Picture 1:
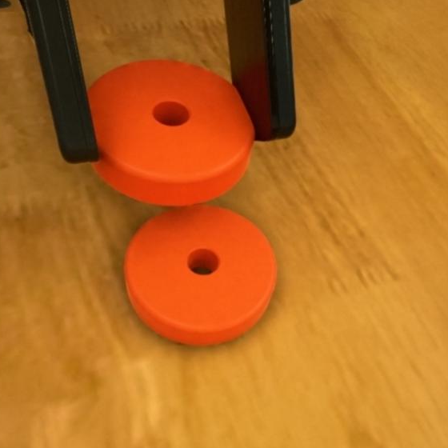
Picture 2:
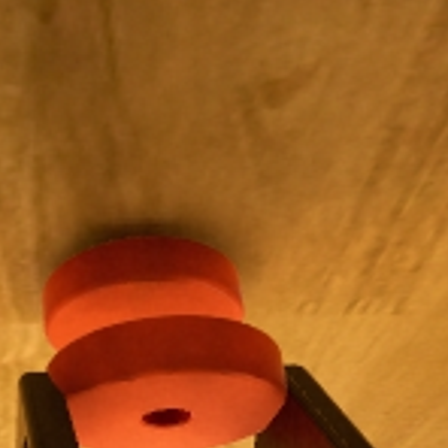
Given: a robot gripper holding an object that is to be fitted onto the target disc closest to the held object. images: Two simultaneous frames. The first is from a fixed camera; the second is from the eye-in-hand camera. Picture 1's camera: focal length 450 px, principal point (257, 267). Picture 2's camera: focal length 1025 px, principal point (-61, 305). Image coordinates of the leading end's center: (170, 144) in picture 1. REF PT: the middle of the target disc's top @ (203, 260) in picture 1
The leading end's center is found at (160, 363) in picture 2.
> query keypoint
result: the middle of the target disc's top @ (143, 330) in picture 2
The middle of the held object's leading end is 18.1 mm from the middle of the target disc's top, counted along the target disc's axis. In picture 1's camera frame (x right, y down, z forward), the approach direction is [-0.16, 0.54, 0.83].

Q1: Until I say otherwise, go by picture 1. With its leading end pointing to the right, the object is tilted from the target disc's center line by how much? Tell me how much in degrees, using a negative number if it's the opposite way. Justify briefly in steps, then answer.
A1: Leading end at (170, 144)
10 mm back along its center line: (171, 110)
If it were straight, that would be at (170, 109)
The difference has a component of 1.0 px to the right
At about 4.75 px/mm, that's 1.0 / 4.75 = 0.2 mm
Its rear end leans asin(0.2 / 10) = 1° that way, so its leading end points to the left
Final answer: -1
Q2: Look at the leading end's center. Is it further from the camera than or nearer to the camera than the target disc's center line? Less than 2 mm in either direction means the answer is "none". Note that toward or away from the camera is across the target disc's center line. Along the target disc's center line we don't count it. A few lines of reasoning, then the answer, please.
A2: Picture 1: leading end at (170, 144), target disc at (203, 260)
Picture 2: leading end at (160, 363), target disc at (143, 330)
Let g be the gap along the axis, d the offset away from picture 1's camera, and s the offset to the right in picture 1
s ≈ -9.1 mm
In picture 1 it looks 26.1 mm out along the axis: 0.55 g + 0.83 d + 0.06 s = 26.1
In picture 2 it looks 5.7 mm out along the axis: 0.88 g - 0.41 d + 0.23 s = 5.7
Solving: g = 18.2 mm, d = 20.0 mm
Final answer: further
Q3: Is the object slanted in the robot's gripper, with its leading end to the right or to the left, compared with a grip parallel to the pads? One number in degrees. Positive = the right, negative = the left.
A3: 0
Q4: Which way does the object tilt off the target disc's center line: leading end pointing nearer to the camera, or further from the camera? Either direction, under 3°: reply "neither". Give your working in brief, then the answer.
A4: Leading end at (170, 144)
10 mm back along its center line: (171, 110)
If it were straight, that would be at (170, 109)
The difference has a component of 1.1 px nearer to the camera
At about 3.05 px/mm, that's 1.1 / 3.05 = 0.4 mm
Its rear end leans asin(0.4 / 10) = 2° that way, so its leading end points further from the camera
Final answer: neither
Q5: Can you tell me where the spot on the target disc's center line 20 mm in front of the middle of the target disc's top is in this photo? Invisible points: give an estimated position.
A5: (208, 208)
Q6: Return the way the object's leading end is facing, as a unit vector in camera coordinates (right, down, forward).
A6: [-0.18, 0.51, 0.84]
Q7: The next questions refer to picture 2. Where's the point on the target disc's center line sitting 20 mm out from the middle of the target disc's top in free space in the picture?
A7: (154, 427)
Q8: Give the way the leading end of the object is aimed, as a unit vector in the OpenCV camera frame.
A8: [-0.01, -0.89, 0.46]
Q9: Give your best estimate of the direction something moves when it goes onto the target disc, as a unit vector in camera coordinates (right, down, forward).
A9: [0.00, -0.87, 0.50]
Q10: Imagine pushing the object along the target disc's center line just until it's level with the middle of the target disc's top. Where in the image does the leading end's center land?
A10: (148, 269)
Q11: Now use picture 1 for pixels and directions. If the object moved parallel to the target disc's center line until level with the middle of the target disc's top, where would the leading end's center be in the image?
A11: (170, 196)
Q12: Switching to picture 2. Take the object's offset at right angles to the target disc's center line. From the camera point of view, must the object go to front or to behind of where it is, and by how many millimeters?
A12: To behind, 21.9 mm
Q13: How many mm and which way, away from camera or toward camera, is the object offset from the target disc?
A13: 21.9 mm toward the camera.
